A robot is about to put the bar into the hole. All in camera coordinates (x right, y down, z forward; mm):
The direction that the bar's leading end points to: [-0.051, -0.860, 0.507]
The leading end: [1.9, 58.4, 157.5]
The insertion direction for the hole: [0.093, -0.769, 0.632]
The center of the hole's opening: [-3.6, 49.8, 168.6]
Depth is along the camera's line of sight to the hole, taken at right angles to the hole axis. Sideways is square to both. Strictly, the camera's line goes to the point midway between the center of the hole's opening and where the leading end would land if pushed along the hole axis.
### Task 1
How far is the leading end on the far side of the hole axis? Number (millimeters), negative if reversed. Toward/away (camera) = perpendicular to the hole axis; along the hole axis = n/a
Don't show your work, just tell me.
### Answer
-3.4
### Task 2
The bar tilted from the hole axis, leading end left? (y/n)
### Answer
yes
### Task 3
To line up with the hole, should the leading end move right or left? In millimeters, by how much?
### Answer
6.6 mm left
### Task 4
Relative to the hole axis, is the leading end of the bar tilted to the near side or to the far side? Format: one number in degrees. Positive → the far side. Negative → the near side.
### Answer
-9
